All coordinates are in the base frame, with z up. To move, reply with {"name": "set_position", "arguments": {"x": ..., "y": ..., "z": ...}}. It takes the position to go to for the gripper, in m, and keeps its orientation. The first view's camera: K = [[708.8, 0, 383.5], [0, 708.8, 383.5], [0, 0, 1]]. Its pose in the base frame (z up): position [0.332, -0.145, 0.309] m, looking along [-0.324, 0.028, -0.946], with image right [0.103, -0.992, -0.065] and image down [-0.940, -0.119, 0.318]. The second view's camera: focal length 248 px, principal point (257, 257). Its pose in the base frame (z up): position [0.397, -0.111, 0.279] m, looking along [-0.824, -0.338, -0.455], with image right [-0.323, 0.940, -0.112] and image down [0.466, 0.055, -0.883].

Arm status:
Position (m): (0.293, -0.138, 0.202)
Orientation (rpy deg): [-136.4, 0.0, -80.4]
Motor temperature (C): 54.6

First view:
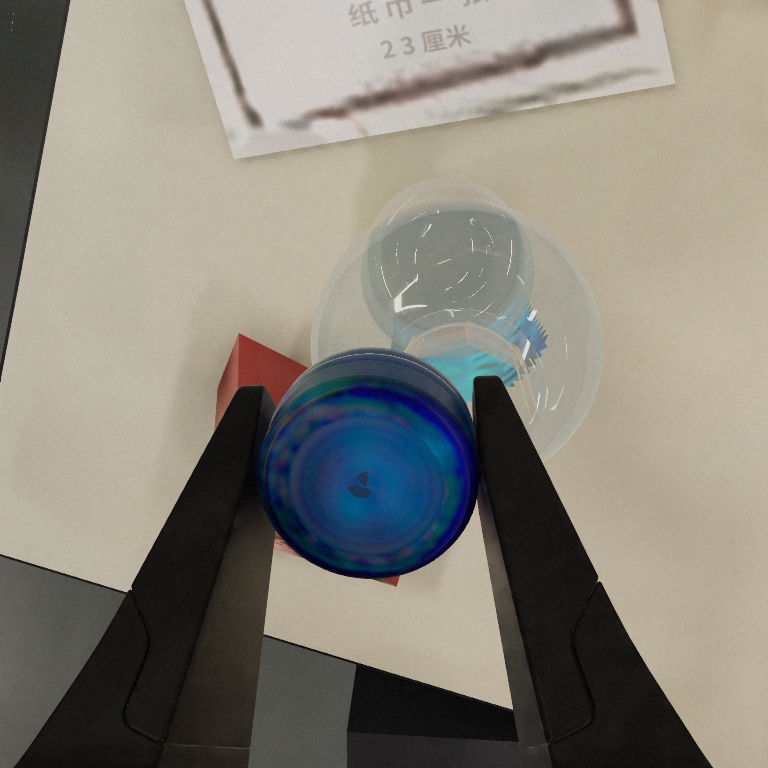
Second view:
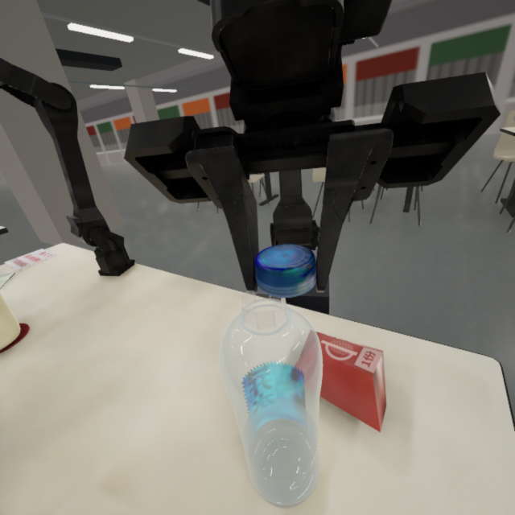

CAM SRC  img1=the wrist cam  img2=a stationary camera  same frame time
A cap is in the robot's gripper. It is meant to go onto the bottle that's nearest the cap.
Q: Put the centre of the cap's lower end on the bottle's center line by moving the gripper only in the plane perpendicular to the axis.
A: {"name": "set_position", "arguments": {"x": 0.295, "y": -0.152, "z": 0.202}}

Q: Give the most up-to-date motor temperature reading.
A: 54.6 C

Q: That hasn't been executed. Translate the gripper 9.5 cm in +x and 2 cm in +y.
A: {"name": "set_position", "arguments": {"x": 0.388, "y": -0.118, "z": 0.202}}
